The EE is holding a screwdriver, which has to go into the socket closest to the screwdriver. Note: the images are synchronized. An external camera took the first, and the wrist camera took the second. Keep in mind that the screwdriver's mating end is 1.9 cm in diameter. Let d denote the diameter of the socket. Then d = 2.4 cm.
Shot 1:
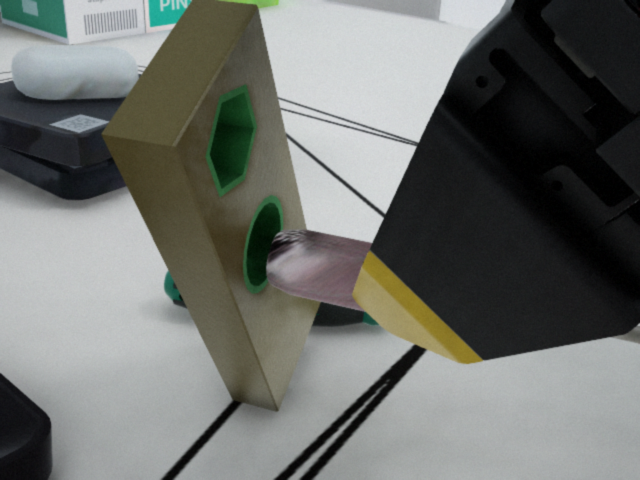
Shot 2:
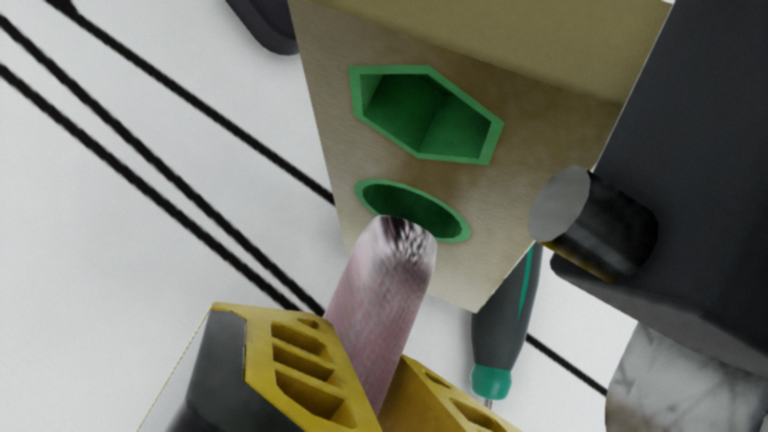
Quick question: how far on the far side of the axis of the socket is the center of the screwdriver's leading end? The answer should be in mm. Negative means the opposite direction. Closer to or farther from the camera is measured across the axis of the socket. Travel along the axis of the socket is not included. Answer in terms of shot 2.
5.1
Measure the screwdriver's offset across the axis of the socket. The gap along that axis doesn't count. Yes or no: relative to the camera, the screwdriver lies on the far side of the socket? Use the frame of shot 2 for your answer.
Yes
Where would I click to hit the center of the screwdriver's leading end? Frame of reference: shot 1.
[272, 256]
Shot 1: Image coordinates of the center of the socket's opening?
[264, 244]
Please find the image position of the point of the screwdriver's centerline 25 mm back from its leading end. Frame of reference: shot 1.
[355, 274]
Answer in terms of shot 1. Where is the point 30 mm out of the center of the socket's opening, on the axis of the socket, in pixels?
[365, 265]
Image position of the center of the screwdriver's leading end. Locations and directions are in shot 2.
[407, 225]
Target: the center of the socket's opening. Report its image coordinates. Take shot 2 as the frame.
[411, 212]
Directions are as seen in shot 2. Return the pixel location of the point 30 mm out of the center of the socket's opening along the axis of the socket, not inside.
[357, 336]
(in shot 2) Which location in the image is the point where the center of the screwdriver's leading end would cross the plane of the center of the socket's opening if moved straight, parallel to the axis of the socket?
[410, 220]
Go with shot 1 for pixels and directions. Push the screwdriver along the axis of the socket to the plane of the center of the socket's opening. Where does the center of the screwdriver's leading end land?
[267, 255]
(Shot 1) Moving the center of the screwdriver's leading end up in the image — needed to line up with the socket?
Yes
